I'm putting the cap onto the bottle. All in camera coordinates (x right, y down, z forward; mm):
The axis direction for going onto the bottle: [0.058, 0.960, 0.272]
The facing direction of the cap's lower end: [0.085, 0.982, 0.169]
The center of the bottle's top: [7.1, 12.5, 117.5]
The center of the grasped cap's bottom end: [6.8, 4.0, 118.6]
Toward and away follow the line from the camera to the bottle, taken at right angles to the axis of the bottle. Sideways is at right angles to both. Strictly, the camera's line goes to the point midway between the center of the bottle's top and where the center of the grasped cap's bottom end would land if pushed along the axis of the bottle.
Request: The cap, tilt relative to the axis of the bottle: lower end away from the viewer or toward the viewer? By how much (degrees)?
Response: 6° toward
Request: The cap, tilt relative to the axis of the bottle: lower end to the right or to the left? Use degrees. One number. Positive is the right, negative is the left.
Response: 2
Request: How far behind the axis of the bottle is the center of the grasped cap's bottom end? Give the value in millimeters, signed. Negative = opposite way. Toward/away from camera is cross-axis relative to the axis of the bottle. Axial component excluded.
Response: 3.4
